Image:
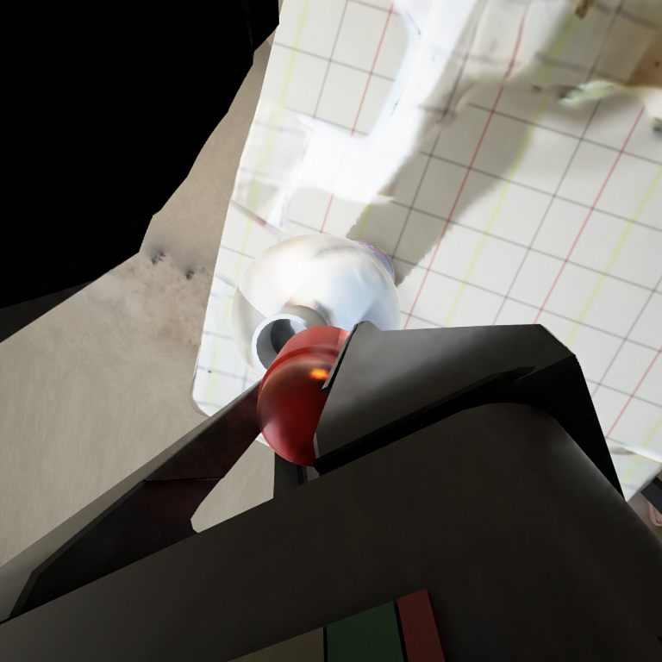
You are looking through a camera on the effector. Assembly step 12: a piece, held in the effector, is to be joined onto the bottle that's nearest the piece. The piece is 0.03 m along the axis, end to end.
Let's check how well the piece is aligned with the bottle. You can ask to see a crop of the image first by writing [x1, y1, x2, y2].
[190, 230, 430, 470]
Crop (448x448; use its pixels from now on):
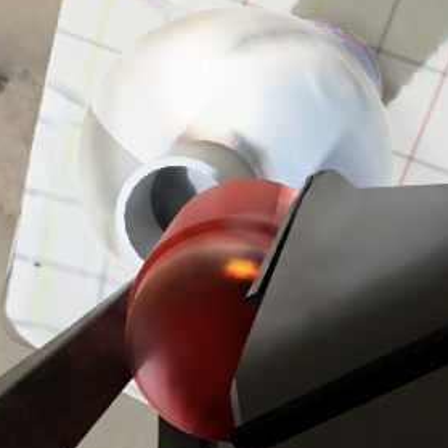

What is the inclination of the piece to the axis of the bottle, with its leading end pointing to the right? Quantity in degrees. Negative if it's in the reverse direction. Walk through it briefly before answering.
Leading end at (253,262)
30 mm back along its center line: (228,355)
If it were straight, that would be at (206,349)
The difference has a component of 21.3 px to the right
At about 8.44 px/mm, that's 21.3 / 8.44 = 2.5 mm
Its rear end leans asin(2.5 / 30) = 5° that way, so its leading end points to the left
Answer: -5

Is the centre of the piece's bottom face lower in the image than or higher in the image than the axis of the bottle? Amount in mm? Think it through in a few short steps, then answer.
Leading end at (253,262), bottle at (179,222)
Gap along the axis ≈ 6.3 mm
Pushed straight on, it lands at (260,250)
Its miss has a component of 23.9 px toward the bottom of the picture
Scale that way ≈ 5.79 px/mm
Offset = 23.9 / 5.79 = 4.1 mm
Answer: 4.1 mm lower

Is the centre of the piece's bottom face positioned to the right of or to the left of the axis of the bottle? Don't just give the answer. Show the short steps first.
Leading end at (253,262), bottle at (179,222)
Gap along the axis ≈ 6.3 mm
Pushed straight on, it lands at (260,250)
Its miss has a component of 81.2 px to the right
Scale that way ≈ 5.89 px/mm
Offset = 81.2 / 5.89 = 13.8 mm
Answer: right

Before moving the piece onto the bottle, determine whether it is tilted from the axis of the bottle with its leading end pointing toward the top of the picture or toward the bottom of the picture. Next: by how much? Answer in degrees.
1° up
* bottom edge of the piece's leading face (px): (254,344)
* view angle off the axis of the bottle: 23°
